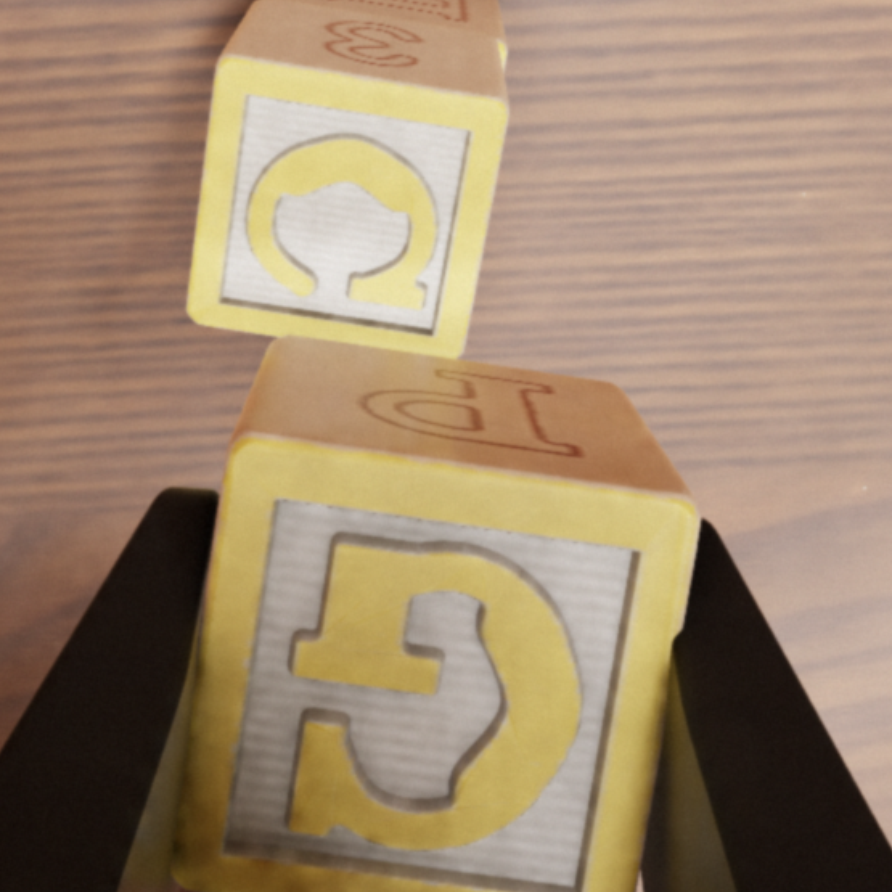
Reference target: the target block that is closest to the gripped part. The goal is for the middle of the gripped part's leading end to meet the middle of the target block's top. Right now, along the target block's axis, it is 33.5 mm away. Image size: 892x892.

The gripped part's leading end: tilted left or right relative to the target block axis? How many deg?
1 degree left
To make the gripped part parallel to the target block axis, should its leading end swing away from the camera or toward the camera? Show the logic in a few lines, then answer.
Leading end at (422, 530)
20 mm back along its center line: (428, 630)
If it were straight, that would be at (419, 690)
The difference has a component of 55.6 px toward the camera
At about 12.09 px/mm, that's 55.6 / 12.09 = 4.6 mm
Its tail end leans asin(4.6 / 20) = 13° that way, so its leading end points away from the camera
Answer: Toward
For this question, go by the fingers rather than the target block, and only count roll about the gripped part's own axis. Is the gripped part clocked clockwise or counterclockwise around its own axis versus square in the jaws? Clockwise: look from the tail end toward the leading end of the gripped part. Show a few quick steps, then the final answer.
Across its leading end, its midline runs from (244, 505) to (598, 556)
Square in the fingers, that would run from (243, 521) to (600, 540)
So it's rolled about 5° clockwise
Answer: Clockwise
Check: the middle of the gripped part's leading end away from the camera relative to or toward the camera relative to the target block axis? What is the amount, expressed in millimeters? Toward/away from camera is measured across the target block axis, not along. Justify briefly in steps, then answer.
Leading end at (422, 530), target block at (343, 215)
Gap along the axis ≈ 33.5 mm
Pushed straight on, it lands at (425, 354)
Its miss has a component of 130.9 px away from the camera
Scale that way ≈ 8.82 px/mm
Offset = 130.9 / 8.82 = 14.8 mm
Answer: 14.8 mm away
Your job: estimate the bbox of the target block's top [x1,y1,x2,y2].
[181, 50, 514, 368]
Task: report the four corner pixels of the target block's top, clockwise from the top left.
(214, 50), (514, 99), (463, 368), (181, 325)
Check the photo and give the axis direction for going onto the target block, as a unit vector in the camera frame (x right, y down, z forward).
[0.00, -0.31, 0.95]
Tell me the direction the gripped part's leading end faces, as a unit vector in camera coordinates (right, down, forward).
[-0.03, -0.08, 1.00]
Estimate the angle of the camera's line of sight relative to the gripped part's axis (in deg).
20
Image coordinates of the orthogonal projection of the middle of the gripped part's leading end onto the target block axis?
(316, 360)
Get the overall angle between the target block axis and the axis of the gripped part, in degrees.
13
